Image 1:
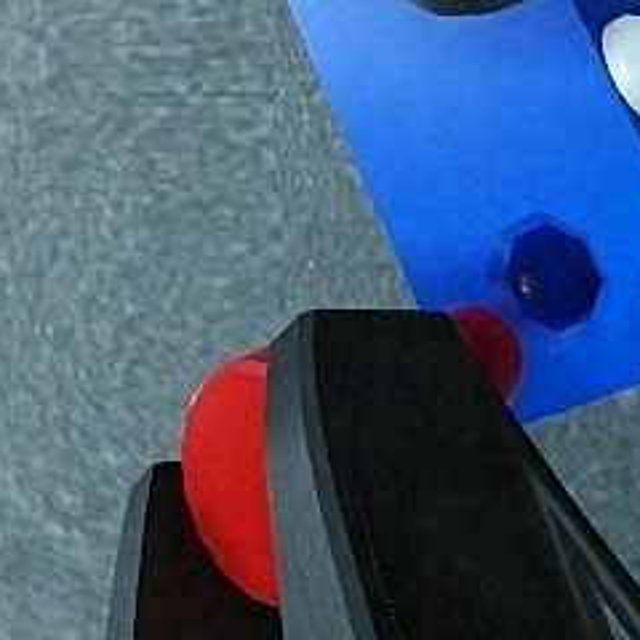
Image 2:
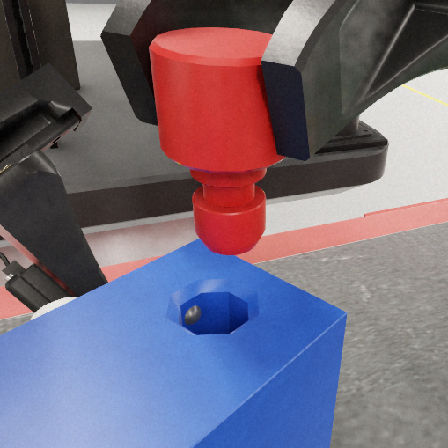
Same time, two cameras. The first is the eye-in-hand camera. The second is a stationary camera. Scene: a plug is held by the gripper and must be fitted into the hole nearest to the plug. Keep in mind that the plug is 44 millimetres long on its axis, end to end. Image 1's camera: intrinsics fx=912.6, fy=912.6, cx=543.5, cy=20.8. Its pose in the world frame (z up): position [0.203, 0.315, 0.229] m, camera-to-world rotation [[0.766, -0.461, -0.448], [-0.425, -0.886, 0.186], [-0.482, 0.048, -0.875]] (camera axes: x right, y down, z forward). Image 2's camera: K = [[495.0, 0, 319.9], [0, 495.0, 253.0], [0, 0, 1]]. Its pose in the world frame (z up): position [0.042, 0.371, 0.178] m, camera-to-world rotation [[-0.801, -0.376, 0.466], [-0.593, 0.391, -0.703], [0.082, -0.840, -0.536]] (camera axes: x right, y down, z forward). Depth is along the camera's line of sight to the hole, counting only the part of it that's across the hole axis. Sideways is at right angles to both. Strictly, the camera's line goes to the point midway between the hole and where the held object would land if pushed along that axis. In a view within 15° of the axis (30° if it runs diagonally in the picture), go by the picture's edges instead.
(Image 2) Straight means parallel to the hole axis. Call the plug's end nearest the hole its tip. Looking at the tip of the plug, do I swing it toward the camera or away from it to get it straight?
Toward

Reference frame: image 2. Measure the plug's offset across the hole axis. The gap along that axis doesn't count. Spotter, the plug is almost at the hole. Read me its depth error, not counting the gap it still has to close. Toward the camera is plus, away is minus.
-1.3 mm

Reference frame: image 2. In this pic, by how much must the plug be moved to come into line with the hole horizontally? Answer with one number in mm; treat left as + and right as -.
+4.6 mm

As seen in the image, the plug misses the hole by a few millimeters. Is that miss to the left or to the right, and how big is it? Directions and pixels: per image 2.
To the right, 4.6 mm

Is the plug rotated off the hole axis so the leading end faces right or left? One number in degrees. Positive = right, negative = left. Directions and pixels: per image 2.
1
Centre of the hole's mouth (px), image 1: [545, 281]
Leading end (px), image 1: [489, 349]
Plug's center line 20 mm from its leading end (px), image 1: [402, 401]
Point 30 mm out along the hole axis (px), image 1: [439, 347]
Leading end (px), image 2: [231, 241]
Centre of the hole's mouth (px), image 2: [213, 305]
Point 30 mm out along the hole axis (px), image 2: [208, 196]
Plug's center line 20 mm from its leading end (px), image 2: [228, 162]
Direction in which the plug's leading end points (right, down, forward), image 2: [-0.07, 0.82, 0.57]
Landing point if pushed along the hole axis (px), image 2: [232, 301]
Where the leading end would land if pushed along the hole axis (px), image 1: [546, 310]
